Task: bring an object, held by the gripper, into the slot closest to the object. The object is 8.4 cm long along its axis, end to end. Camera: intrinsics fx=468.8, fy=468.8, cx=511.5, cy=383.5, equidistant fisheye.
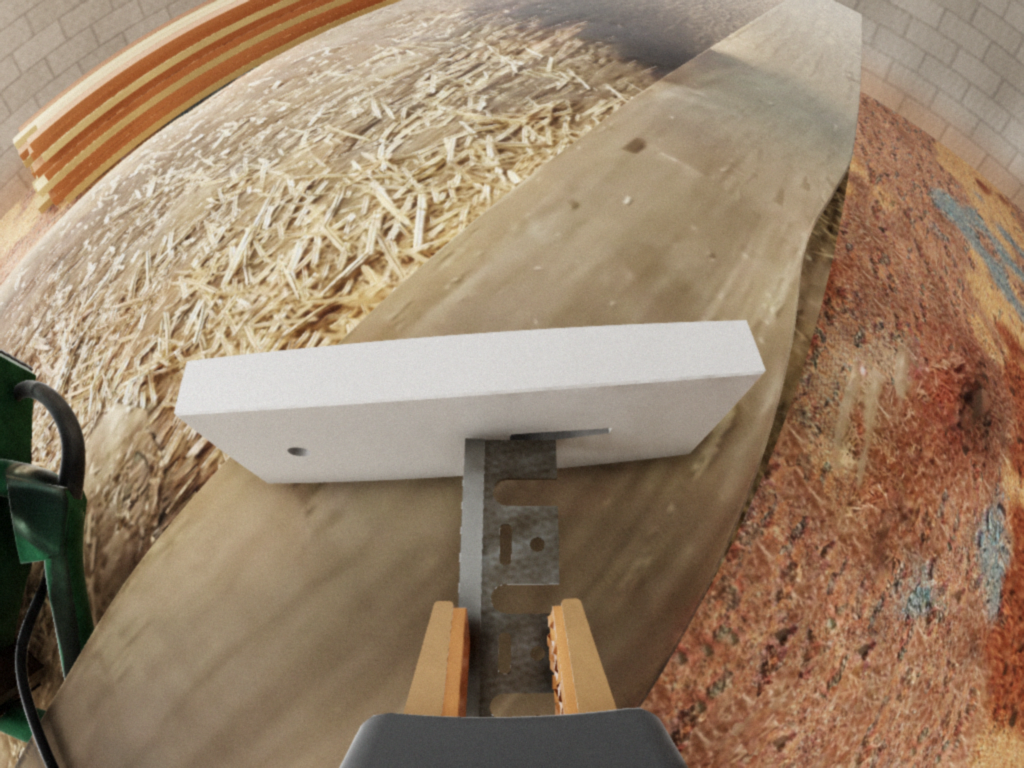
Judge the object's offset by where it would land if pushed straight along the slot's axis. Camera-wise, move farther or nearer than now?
Farther
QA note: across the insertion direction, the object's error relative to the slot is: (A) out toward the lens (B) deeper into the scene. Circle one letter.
A
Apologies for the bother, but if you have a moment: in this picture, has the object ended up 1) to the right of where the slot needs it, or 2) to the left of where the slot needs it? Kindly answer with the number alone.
2
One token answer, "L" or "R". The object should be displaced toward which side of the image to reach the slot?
R
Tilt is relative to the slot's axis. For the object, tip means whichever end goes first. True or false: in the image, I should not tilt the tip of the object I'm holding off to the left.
False
